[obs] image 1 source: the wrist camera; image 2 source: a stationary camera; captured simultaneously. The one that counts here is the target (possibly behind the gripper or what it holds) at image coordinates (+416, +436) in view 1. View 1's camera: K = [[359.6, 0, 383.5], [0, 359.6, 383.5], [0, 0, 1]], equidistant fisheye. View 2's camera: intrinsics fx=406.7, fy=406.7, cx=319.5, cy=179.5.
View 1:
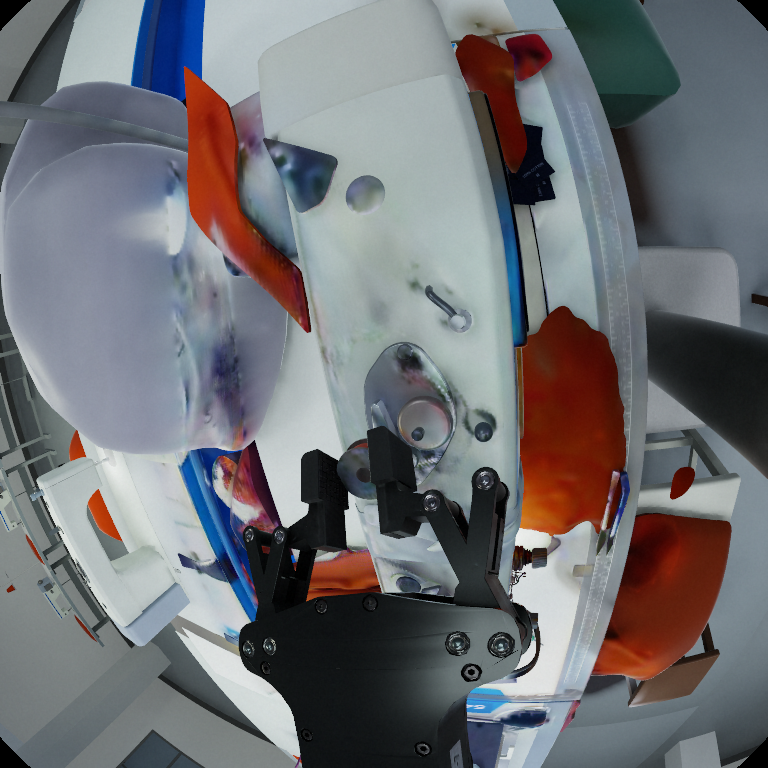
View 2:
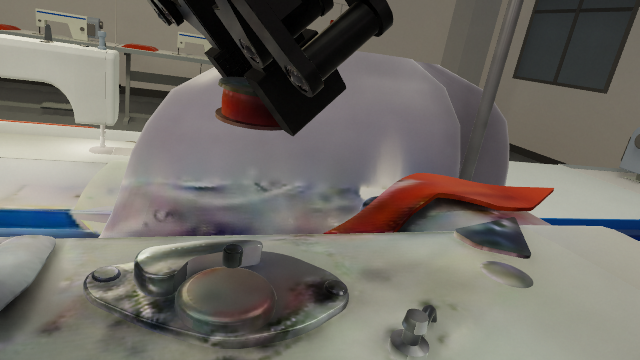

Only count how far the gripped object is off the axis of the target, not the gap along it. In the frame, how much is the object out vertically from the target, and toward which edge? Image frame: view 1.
2.2 mm, toward the top edge

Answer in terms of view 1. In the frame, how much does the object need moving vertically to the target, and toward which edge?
2.2 mm, toward the bottom edge

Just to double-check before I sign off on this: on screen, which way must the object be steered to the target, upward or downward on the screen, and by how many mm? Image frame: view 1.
Downward, 2.2 mm

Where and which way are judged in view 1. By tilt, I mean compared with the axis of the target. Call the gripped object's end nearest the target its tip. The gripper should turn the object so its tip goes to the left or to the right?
So the tip goes to the right.

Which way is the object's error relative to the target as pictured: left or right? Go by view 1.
Left

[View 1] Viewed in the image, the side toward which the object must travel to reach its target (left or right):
Right
